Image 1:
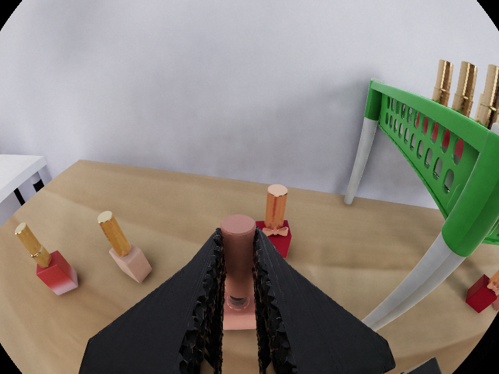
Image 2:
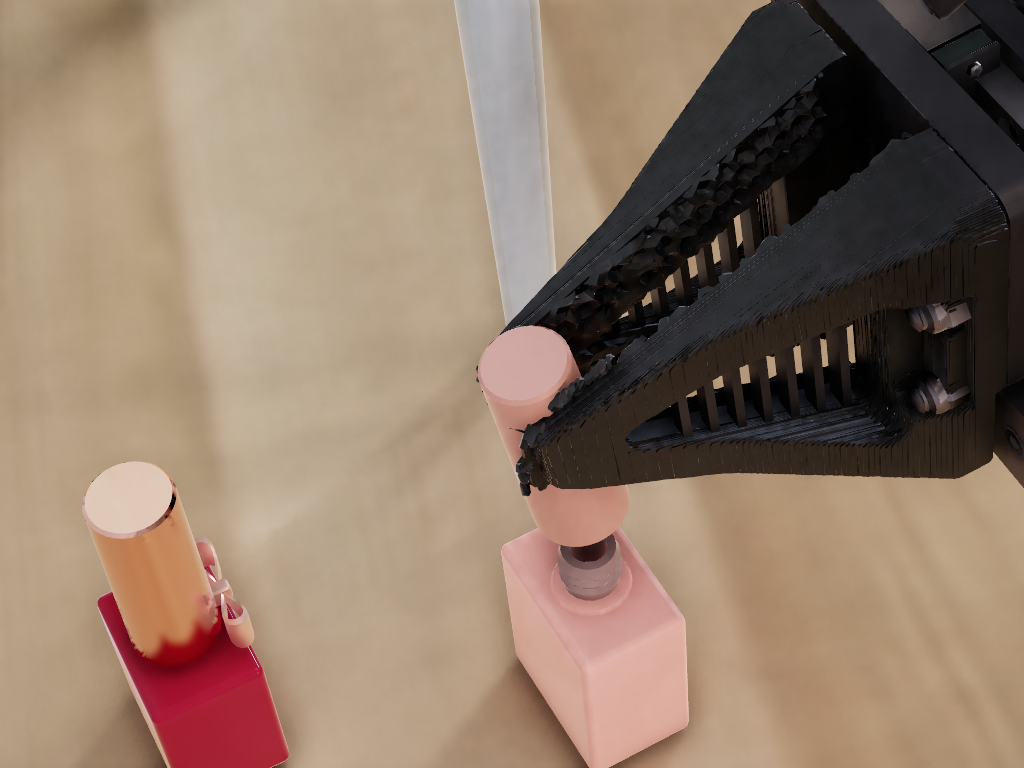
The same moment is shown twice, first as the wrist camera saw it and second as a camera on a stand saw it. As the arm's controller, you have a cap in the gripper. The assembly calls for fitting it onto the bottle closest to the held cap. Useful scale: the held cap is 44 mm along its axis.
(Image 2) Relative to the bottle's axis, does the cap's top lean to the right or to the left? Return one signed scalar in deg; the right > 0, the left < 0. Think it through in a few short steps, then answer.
Lower end at (580, 503)
30 mm back along its center line: (542, 410)
If it were straight, that would be at (570, 396)
The difference has a component of 28.9 px to the left
At about 6.12 px/mm, that's 28.9 / 6.12 = 4.7 mm
Its top leans asin(4.7 / 30) = 9° that way, so its lower end points to the right
So: -9
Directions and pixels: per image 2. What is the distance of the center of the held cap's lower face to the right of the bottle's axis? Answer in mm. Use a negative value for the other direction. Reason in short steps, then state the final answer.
Lower end at (580, 503), bottle at (588, 546)
Gap along the axis ≈ 10.4 mm
Pushed straight on, it lands at (584, 537)
Its miss has a component of 3.4 px to the left
Scale that way ≈ 5.64 px/mm
Offset = 3.4 / 5.64 = 0.6 mm
So: -0.6
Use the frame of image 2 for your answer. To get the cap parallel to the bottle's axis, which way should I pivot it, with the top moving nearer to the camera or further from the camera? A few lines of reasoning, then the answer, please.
If it were straight, the cap would be seen about 36° from end-on
It's seen about 33° from end-on
Its top leans 36 - 33 = 3° nearer to the camera, so its lower end points further from the camera
So: further
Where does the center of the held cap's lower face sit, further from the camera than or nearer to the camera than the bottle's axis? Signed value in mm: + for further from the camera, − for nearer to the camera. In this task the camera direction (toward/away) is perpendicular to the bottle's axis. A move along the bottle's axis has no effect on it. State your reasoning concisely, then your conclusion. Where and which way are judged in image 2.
Image 2: lower end at (580, 503), bottle at (588, 546)
Image 1: lower end at (240, 285), bottle at (237, 293)
Let g be the gap along the axis, d the offset away from image 2's camera, and s the offset to the right in image 2
s ≈ -0.6 mm
In image 2 it looks 7.5 mm out along the axis: 0.57 g + 0.82 d = 7.5
In image 1 it looks 4.1 mm out along the axis: 0.43 g - 0.43 d - 0.8 s = 4.1
Solving: g = 10.4 mm, d = 1.9 mm
So: +1.9
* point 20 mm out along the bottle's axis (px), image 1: (236, 277)
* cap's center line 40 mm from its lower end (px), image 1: (238, 230)
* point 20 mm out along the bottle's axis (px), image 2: (581, 479)
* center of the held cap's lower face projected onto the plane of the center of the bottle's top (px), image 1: (240, 293)
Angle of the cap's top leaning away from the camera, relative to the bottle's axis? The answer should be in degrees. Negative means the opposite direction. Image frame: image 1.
+10
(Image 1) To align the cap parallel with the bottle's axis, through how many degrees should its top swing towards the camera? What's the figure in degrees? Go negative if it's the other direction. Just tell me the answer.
+10
